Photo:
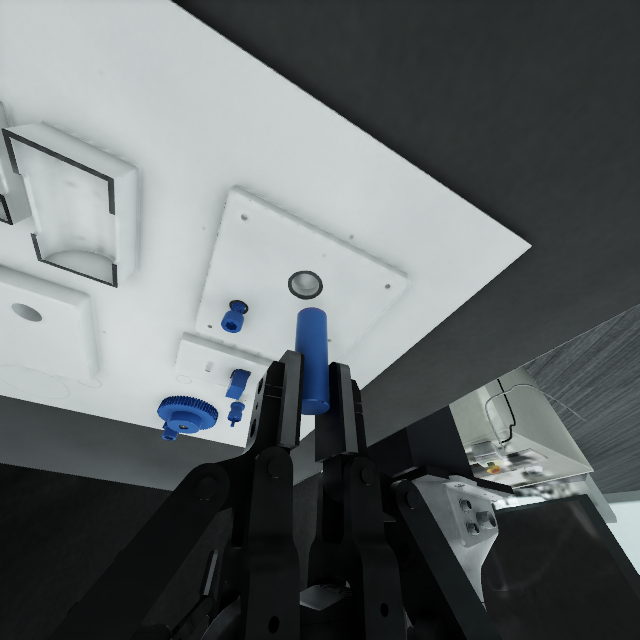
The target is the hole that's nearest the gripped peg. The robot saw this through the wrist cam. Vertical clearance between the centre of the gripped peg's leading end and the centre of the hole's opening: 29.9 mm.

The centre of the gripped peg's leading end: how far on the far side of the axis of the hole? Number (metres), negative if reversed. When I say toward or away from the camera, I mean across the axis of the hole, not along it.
-0.0020
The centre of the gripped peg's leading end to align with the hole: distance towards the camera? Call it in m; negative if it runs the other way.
-0.0020
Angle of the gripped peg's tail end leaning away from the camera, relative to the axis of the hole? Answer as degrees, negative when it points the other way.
5
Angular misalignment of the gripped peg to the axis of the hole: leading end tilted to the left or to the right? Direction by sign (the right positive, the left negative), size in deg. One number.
-3
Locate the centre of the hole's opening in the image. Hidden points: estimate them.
(305, 285)
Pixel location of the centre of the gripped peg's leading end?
(312, 316)
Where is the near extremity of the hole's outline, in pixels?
(306, 273)
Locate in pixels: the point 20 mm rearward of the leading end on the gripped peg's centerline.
(311, 348)
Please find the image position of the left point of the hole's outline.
(291, 283)
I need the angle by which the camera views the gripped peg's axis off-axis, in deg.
48
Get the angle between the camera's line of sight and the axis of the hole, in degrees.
36
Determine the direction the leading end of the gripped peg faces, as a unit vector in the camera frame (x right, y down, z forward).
[0.00, -0.76, 0.65]
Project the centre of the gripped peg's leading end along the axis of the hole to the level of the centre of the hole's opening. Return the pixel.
(314, 283)
